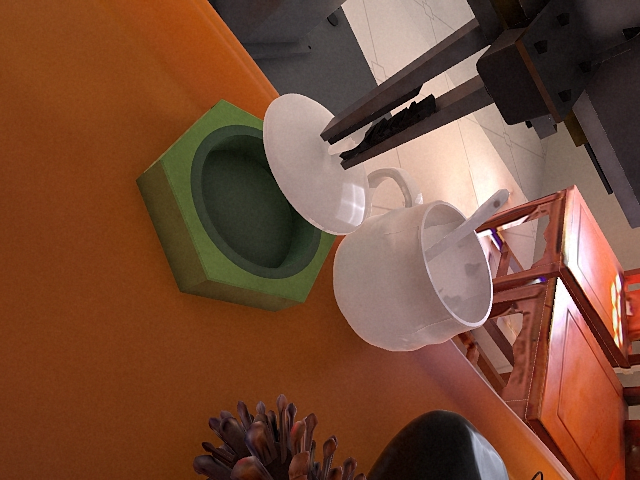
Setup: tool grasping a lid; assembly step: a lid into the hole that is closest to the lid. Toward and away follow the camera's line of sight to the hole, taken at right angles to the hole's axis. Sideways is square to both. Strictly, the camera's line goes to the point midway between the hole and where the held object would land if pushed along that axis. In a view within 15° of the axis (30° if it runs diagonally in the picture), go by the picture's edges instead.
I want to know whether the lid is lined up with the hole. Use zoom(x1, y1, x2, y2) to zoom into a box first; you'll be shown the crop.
zoom(180, 50, 500, 370)
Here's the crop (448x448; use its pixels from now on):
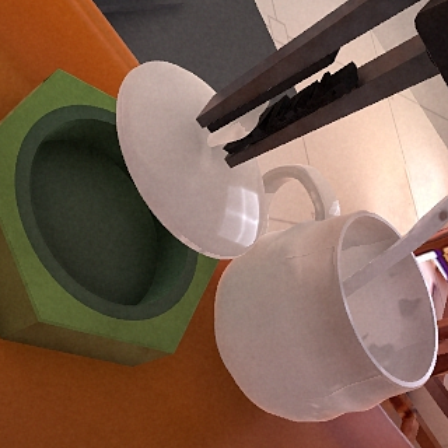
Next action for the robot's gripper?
Swing the lid's back end 5 degrees to the near side, pivoting on its leading end. Shift the lid 1.4 mm toward the bottom of the picture and 8.3 mm to the near side. Then guide it straight in.
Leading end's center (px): [193, 161]
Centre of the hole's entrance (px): [116, 209]
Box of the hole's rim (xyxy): [29, 119, 188, 305]
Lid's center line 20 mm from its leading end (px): [237, 136]
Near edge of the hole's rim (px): [48, 249]
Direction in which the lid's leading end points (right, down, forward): [-0.74, 0.33, 0.59]
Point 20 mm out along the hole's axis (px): [150, 190]
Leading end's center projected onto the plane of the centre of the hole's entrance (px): [127, 199]
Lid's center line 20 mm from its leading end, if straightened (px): [234, 137]
